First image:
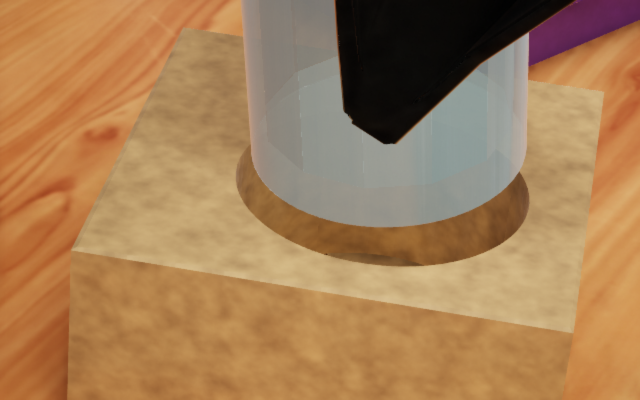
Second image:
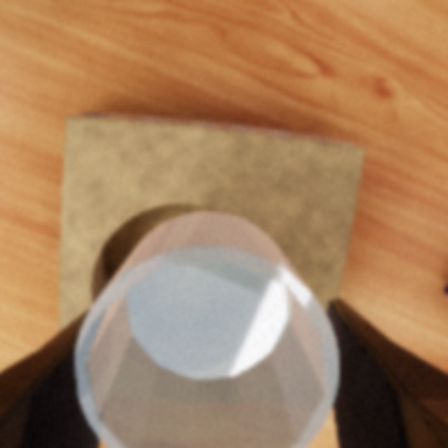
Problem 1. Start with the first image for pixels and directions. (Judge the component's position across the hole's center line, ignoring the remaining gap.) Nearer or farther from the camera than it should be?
farther
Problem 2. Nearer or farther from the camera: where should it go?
nearer
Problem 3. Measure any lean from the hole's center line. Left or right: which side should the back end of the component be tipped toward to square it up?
Right
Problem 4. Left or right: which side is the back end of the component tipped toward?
Left
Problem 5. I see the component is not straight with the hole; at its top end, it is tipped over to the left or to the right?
It is tipped to the left.
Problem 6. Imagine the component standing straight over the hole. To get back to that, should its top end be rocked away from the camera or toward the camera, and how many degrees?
Away from the camera, 5 degrees.
